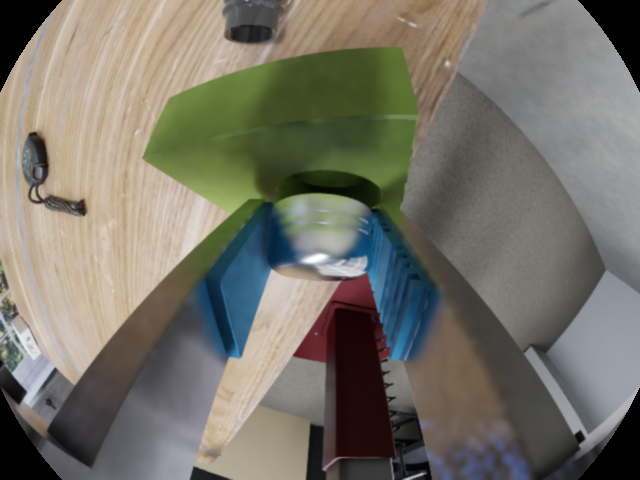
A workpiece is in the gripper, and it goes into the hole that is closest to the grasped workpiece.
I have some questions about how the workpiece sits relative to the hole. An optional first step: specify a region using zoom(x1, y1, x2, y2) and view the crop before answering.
zoom(180, 140, 410, 370)
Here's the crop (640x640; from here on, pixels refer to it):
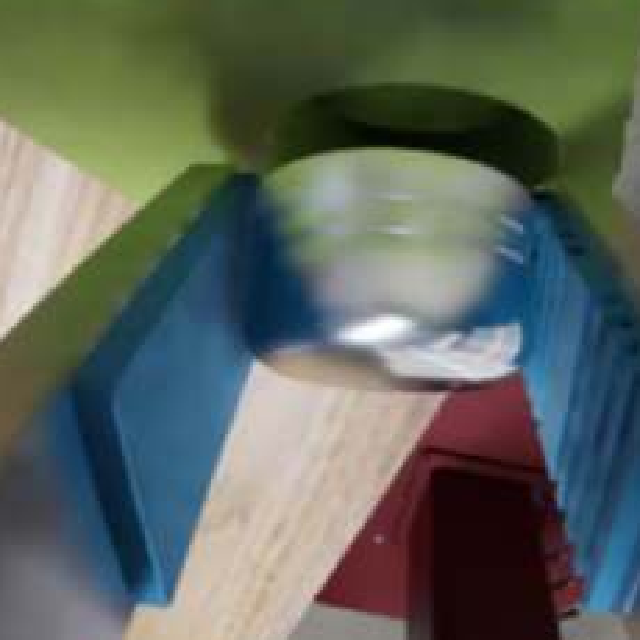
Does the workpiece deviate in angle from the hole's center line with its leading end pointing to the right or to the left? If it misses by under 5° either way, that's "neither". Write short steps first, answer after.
Leading end at (395, 211)
20 mm back along its center line: (386, 378)
If it were straight, that would be at (383, 378)
The difference has a component of 3.0 px to the right
At about 8.82 px/mm, that's 3.0 / 8.82 = 0.3 mm
Its rear end leans asin(0.3 / 20) = 1° that way, so its leading end points to the left
Answer: neither
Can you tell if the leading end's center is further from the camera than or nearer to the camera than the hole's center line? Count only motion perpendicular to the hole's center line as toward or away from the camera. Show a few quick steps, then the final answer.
Leading end at (395, 211), hole at (414, 156)
Gap along the axis ≈ 8.9 mm
Pushed straight in, it lands at (400, 144)
Its miss has a component of 10.8 px nearer to the camera
Scale that way ≈ 3.16 px/mm
Offset = 10.8 / 3.16 = 3.4 mm
Answer: Nearer
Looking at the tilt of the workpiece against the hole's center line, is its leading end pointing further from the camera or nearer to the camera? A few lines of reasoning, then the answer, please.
If it were straight, the workpiece would be seen about 71° from end-on
It's seen about 69° from end-on
Its rear end leans 71 - 69 = 2° nearer to the camera, so its leading end points further from the camera
Answer: Further
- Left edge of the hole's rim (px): (269, 148)
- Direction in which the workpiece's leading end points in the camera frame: [0.05, -0.96, 0.27]
